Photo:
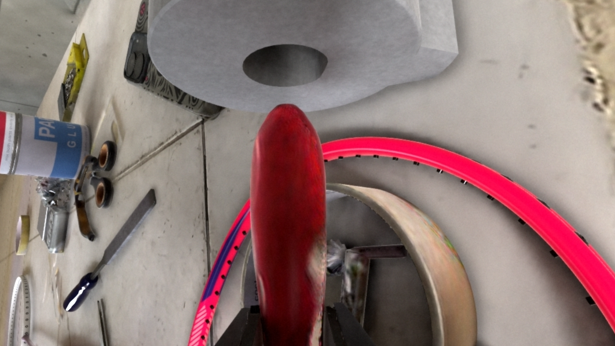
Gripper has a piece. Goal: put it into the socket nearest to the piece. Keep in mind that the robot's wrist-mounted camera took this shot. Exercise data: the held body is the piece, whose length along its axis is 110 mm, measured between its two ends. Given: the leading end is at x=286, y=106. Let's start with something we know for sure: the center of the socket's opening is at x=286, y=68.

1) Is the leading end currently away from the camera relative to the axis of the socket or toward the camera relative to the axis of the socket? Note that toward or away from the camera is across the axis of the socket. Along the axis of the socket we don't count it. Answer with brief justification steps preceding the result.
Leading end at x=286, y=106, socket at x=286, y=68
Gap along the axis ≈ 14.4 mm
Pushed straight in, it lands at x=284, y=57
Its miss has a component of 10.2 px toward the camera
Scale that way ≈ 1.73 px/mm
Offset = 10.2 / 1.73 = 5.9 mm
Final answer: Toward
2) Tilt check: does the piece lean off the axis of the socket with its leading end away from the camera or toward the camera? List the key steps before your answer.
Leading end at x=286, y=106
50 mm back along its center line: x=291, y=292
If it were straight, that would be at x=292, y=294
The difference has a component of 1.6 px away from the camera
At about 0.63 px/mm, that's 1.6 / 0.63 = 2.5 mm
Its back end leans asin(2.5 / 50) = 3° that way, so its leading end points toward the camera
Final answer: Toward
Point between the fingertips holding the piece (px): x=293, y=324
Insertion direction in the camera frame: [-0.03, -0.99, 0.17]
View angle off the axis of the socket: 62°
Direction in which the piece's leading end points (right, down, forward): [-0.03, -0.99, 0.12]
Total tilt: 3°
